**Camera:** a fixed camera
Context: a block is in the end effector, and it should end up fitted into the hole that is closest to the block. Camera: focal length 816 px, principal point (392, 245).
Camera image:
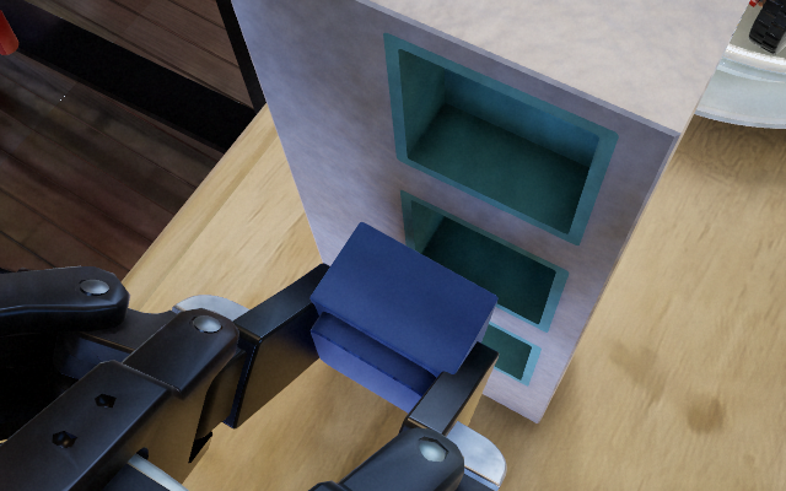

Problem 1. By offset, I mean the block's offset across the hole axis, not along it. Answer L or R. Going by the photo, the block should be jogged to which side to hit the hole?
R
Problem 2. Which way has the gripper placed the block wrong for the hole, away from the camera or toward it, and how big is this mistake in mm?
Toward the camera, 1.7 mm.
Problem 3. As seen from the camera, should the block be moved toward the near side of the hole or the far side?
far
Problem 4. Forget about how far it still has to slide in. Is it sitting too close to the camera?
Yes
